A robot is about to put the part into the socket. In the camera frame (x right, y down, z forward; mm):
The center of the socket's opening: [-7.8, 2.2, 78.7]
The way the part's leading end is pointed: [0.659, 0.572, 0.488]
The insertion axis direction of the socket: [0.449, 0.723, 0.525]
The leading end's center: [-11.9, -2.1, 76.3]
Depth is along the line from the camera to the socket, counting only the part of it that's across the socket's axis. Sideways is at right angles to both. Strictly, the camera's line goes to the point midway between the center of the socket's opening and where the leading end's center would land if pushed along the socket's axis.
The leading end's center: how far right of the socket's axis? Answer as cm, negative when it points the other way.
-0.11
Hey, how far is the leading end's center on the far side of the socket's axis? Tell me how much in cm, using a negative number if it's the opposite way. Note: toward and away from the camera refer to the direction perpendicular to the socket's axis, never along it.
0.12
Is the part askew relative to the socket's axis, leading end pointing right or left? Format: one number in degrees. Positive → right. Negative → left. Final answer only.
15
